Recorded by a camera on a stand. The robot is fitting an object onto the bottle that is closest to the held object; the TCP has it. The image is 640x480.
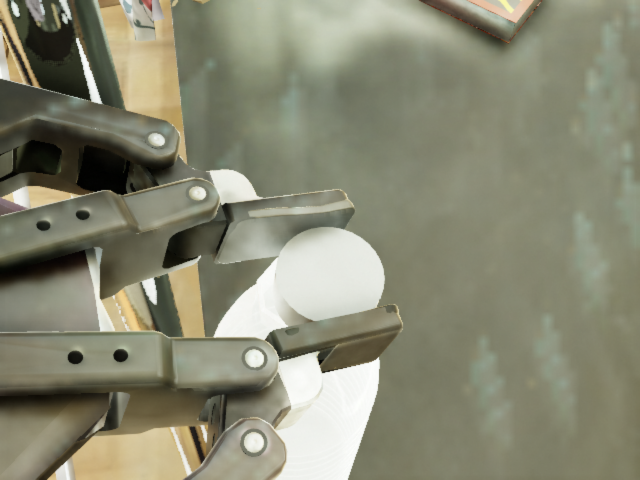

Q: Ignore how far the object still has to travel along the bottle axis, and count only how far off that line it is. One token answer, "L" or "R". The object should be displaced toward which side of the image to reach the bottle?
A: L

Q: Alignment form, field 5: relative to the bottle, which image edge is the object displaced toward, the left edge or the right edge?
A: Right edge

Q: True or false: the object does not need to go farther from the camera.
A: False

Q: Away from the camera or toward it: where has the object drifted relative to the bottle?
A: Toward it

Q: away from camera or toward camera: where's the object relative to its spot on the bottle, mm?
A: toward camera, 1 mm

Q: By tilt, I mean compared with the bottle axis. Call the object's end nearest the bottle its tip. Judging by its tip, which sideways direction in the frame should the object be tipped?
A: Right

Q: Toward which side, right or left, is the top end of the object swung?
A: right

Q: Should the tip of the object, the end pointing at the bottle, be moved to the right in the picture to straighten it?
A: Yes
